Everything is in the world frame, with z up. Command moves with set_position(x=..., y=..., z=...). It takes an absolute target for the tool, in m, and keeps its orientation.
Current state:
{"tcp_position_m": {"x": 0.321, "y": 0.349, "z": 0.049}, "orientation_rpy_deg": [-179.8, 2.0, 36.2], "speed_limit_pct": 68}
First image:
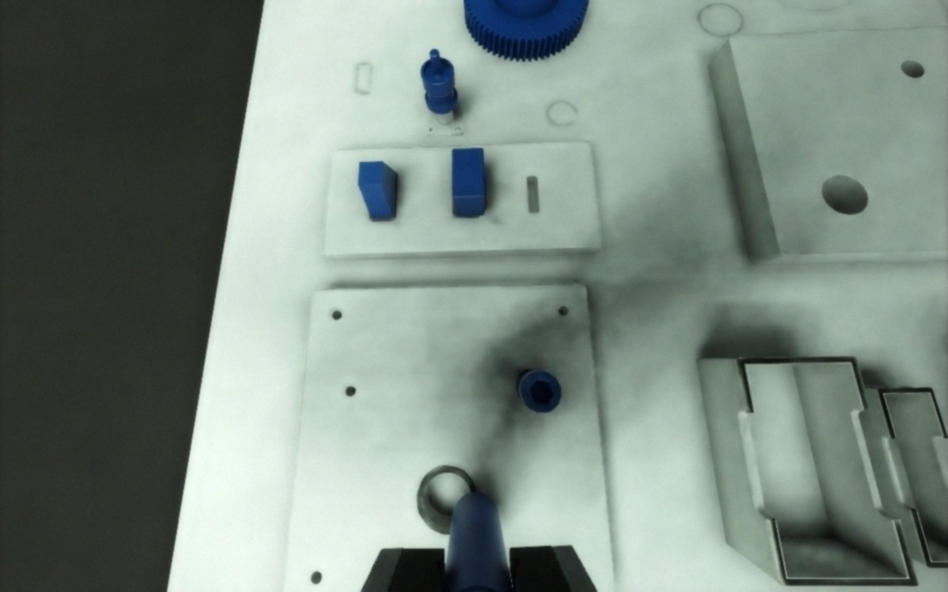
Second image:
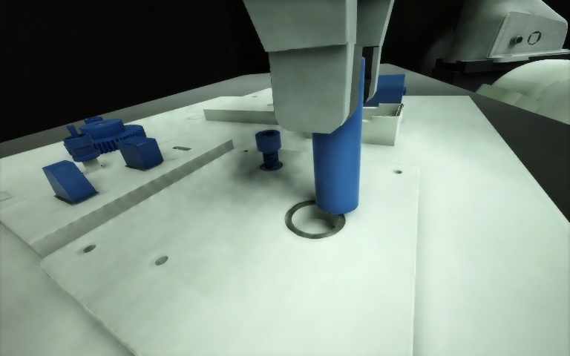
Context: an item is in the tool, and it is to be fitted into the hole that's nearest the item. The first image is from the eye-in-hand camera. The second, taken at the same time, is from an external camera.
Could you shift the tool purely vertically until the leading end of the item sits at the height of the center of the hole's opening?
set_position(x=0.321, y=0.349, z=0.048)

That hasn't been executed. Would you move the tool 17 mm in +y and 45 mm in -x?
set_position(x=0.276, y=0.366, z=0.049)
